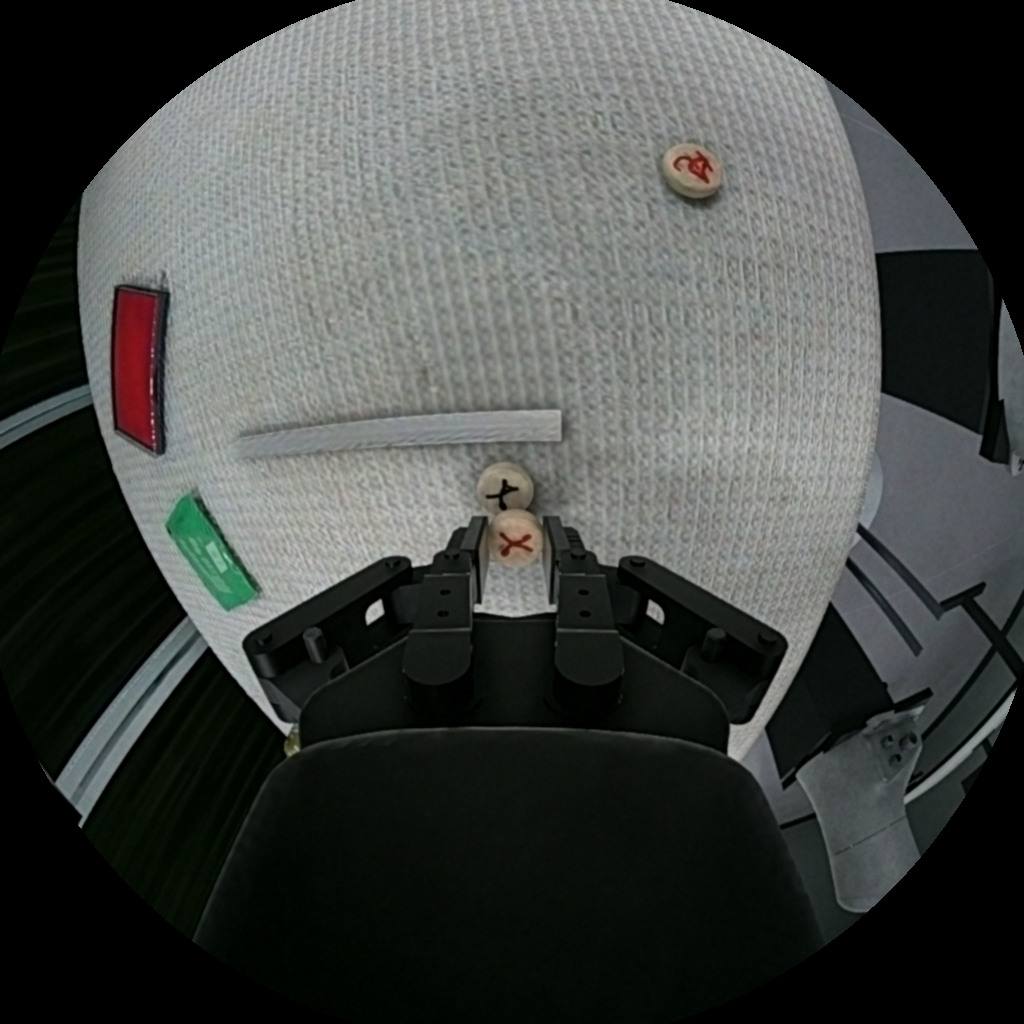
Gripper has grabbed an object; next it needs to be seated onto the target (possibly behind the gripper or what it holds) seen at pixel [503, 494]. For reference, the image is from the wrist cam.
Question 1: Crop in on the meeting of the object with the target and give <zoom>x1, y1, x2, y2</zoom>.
<zoom>400, 450, 570, 620</zoom>
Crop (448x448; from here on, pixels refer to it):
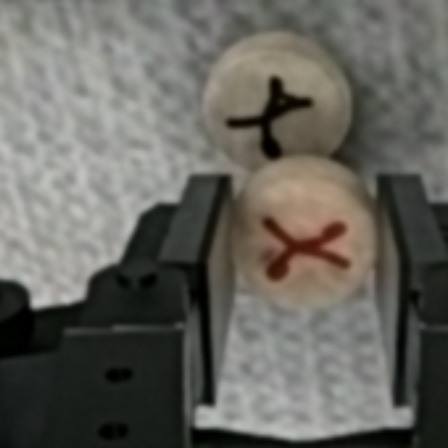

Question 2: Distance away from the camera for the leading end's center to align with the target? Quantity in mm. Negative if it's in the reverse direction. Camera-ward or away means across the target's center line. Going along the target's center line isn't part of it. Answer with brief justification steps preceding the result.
Leading end at (304, 217), target at (272, 118)
Gap along the axis ≈ 4.7 mm
Pushed straight on, it lands at (307, 203)
Its miss has a component of 72.4 px away from the camera
Scale that way ≈ 5.18 px/mm
Offset = 72.4 / 5.18 = 14.0 mm
=> -14.0

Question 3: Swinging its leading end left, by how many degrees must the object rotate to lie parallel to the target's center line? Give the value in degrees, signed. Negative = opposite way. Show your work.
Leading end at (304, 217)
10 mm back along its center line: (304, 245)
If it were straight, that would be at (297, 249)
The difference has a component of 5.4 px right
At about 6.25 px/mm, that's 5.4 / 6.25 = 0.9 mm
Its tail end leans asin(0.9 / 10) = 5° that way, so its leading end points left
=> -5

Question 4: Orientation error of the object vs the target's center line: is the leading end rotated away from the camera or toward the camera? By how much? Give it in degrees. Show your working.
If it were straight, the object would be seen about 32° from end-on
It's seen about 26° from end-on
Its tail end leans 32 - 26 = 6° toward the camera, so its leading end points away from the camera
=> 6° away

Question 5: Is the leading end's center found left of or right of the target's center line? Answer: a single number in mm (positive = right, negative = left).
9.7

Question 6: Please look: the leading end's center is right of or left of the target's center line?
right
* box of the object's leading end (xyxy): [235, 152, 375, 278]
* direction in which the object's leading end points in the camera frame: [0.01, -0.39, 0.92]
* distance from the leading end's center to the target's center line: 17.0 mm
